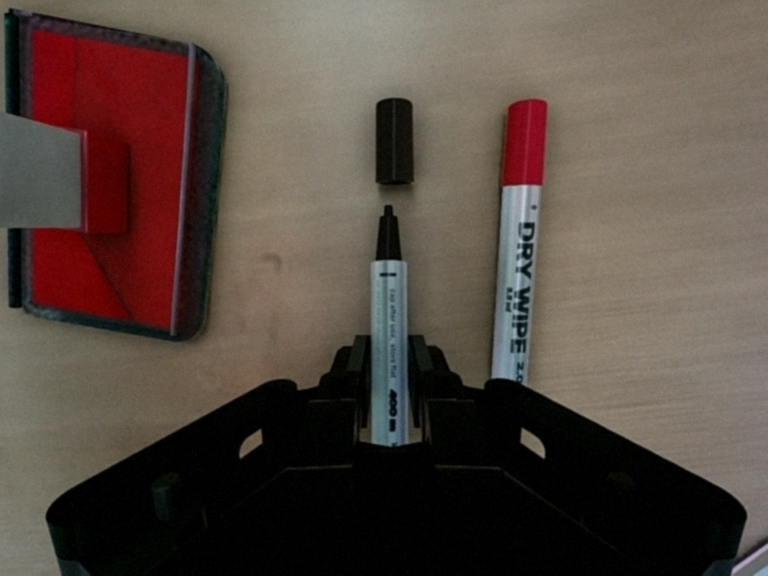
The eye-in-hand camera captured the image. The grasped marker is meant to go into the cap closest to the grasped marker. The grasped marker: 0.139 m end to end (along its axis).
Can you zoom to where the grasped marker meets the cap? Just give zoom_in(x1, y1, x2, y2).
zoom_in(340, 170, 450, 280)
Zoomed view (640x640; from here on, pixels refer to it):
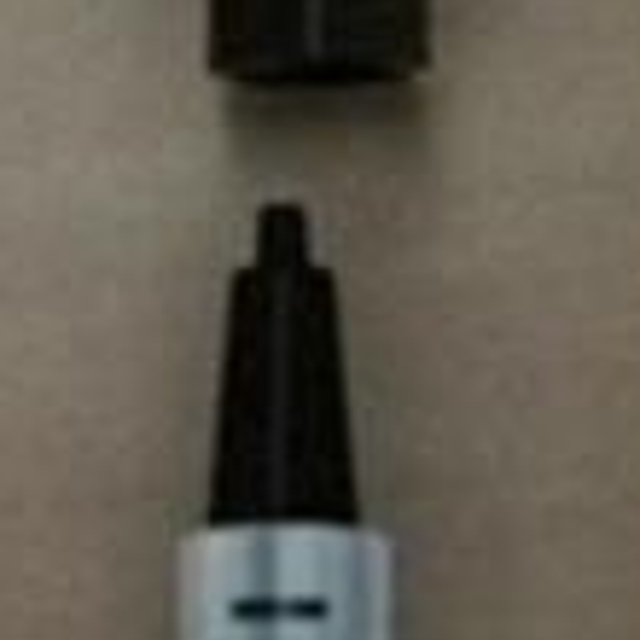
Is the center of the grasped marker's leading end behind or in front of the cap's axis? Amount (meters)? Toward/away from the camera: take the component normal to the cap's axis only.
Hard to tell from this view: probably between 0.0120 m in front and 0.0050 m behind. I'd look again from closer, or from another side.
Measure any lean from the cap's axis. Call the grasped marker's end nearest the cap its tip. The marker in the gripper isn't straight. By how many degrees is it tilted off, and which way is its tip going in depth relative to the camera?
13°, tip away from the camera
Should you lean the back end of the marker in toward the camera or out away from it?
away
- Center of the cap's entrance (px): (319, 76)
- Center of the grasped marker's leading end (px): (281, 208)
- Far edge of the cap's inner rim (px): (318, 86)
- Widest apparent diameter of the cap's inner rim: 195 px
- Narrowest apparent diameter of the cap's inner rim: 21 px
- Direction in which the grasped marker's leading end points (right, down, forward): [-0.01, -1.00, 0.05]
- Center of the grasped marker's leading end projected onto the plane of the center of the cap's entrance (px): (280, 79)
